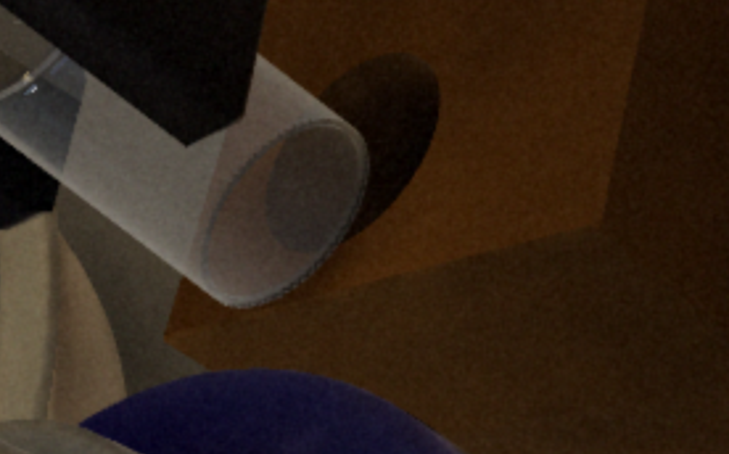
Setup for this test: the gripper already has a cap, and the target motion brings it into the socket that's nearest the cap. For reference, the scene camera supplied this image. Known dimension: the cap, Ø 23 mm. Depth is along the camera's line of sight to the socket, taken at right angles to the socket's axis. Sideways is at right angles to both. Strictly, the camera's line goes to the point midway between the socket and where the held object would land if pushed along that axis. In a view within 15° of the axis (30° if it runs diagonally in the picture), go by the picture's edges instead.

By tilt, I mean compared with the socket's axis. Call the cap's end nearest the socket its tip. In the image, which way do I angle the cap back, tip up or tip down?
Tip up
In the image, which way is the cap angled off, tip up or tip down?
Tip down
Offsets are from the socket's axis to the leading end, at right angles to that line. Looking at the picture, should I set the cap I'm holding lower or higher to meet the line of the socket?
higher
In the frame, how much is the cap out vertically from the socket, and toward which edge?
9.4 mm, toward the bottom edge
